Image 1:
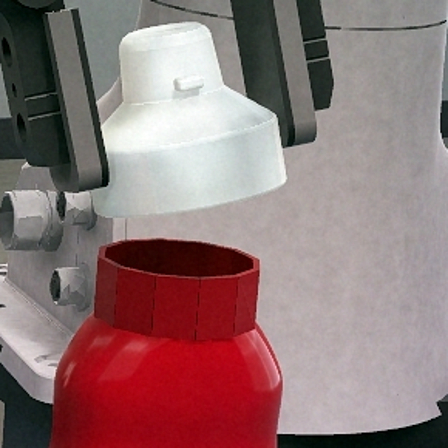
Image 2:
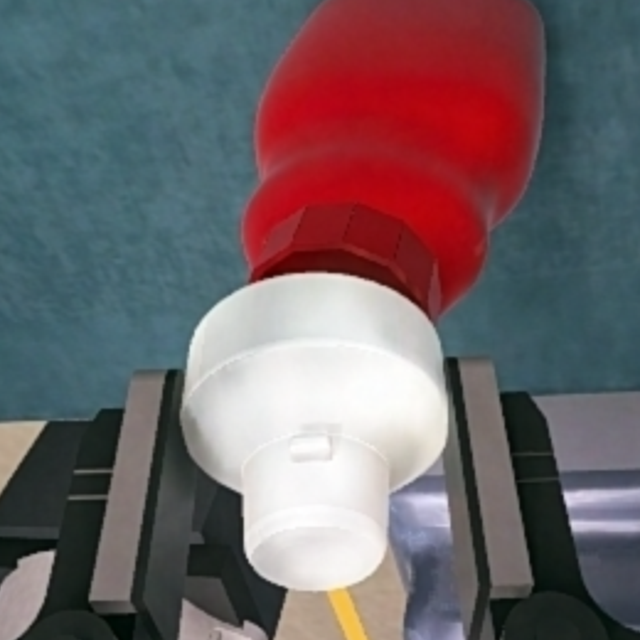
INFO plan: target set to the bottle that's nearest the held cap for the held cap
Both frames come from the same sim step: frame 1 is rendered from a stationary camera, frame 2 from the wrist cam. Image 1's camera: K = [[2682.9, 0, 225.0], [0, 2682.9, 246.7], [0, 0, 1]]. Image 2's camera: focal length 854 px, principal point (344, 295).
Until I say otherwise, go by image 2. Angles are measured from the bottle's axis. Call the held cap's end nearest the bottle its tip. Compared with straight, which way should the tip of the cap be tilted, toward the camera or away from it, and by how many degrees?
Away from the camera, 4.2°

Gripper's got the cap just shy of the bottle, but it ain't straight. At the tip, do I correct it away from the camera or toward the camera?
Away

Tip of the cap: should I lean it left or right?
Right.

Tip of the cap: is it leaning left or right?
Left.

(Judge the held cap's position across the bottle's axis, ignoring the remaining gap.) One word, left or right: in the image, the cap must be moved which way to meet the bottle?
right

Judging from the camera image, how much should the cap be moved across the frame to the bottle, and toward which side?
1.3 mm toward the right

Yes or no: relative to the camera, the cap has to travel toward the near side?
No

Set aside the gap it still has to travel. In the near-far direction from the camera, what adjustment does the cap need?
Move it farther from the camera.
